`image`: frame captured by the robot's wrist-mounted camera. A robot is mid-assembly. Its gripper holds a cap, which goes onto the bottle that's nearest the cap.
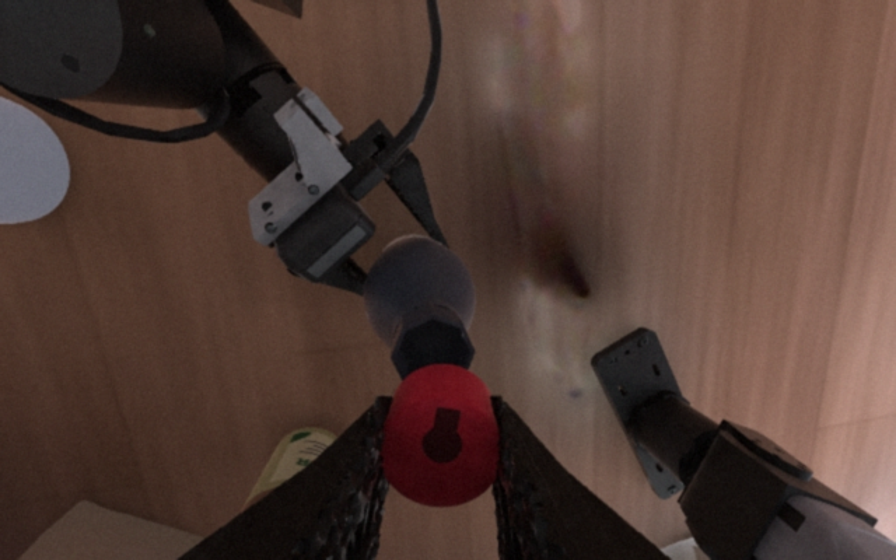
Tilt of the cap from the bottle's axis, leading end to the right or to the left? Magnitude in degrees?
right, 9°
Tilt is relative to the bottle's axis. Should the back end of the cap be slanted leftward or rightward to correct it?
It should be slanted rightward.
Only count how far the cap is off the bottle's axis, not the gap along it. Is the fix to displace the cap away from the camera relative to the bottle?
No
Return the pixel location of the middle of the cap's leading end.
[442, 411]
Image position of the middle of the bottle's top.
[433, 355]
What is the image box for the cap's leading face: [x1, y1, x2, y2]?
[391, 363, 494, 456]
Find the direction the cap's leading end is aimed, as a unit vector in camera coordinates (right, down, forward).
[0.02, -0.19, 0.98]
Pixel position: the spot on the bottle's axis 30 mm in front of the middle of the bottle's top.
[446, 411]
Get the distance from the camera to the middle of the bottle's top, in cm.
10.1 cm
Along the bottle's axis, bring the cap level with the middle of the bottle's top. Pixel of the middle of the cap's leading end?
[441, 402]
